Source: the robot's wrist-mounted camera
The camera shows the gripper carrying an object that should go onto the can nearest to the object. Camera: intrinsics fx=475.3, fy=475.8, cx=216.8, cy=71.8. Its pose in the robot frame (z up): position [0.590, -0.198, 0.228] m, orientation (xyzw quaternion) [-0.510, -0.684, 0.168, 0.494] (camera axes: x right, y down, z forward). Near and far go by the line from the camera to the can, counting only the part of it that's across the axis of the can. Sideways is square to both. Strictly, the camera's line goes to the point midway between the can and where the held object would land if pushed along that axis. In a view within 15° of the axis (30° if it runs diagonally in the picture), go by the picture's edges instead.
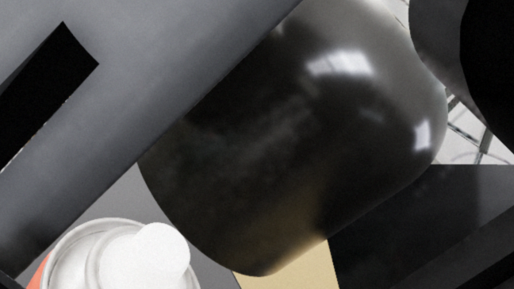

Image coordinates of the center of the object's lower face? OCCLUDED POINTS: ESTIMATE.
(217, 171)
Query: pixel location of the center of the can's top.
(165, 246)
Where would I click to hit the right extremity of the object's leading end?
(290, 254)
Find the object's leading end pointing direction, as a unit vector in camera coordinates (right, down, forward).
[-0.67, 0.63, 0.38]
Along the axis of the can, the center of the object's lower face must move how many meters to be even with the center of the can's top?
0.0302 m
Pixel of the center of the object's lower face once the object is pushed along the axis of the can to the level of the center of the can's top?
(161, 242)
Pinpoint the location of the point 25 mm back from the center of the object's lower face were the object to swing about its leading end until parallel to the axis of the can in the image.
(275, 97)
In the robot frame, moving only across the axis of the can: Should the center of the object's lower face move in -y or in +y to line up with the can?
+y
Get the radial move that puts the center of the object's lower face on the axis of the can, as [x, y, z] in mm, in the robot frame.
[0.9, 1.3, 0.0]
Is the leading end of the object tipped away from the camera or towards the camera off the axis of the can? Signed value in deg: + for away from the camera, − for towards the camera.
-5.7
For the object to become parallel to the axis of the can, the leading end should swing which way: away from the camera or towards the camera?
away
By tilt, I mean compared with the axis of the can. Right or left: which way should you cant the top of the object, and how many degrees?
Left, 10.7 degrees
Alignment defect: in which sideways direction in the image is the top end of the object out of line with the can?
Right
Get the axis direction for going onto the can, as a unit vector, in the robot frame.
[0.00, 0.00, -1.00]
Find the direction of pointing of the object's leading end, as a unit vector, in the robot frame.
[0.00, -0.21, -0.98]
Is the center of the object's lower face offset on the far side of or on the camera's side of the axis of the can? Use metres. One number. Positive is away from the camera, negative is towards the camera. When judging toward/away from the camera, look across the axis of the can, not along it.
0.0002
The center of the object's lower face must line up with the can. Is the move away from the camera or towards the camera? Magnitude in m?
0.0002 m towards
